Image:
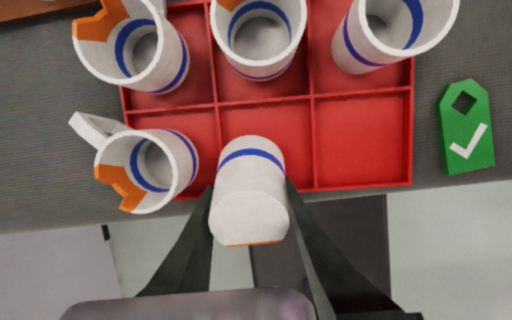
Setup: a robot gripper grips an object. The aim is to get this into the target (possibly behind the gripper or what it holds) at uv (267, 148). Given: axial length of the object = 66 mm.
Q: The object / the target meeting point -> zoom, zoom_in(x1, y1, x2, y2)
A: zoom_in(140, 70, 340, 270)
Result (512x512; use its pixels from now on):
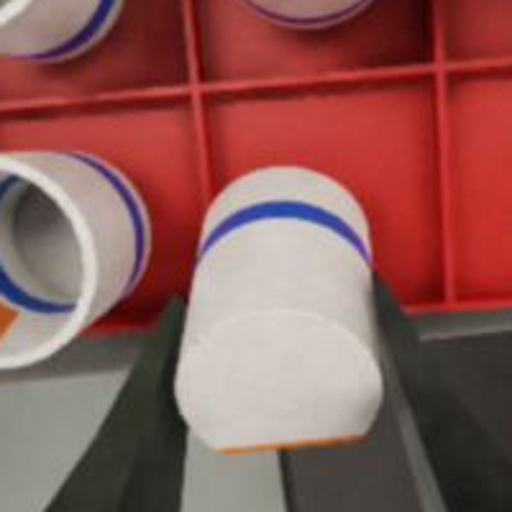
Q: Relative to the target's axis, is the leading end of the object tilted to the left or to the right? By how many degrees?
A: Left, 2°
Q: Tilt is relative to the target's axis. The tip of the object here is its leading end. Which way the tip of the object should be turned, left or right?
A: It should be turned to the right.
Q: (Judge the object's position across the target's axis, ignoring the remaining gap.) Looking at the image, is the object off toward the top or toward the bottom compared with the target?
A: It's off toward the bottom of the image.
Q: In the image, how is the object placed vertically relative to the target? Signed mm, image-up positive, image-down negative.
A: -13 mm
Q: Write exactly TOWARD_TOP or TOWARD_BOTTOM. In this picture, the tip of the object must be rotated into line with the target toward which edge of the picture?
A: TOWARD_BOTTOM
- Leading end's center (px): (285, 244)
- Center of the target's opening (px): (325, 199)
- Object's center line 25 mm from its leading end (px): (283, 288)
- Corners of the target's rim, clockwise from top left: (199, 92), (436, 71), (446, 303), (222, 318)
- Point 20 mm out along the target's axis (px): (325, 207)
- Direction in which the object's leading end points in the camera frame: [0.00, -0.47, 0.89]
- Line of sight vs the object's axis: 29°
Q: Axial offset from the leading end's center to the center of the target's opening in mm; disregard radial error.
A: Unclear when looking along the axis: about 6 to 27 mm. A side view would settle it.
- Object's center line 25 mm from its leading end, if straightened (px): (279, 261)
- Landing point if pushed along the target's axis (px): (287, 237)
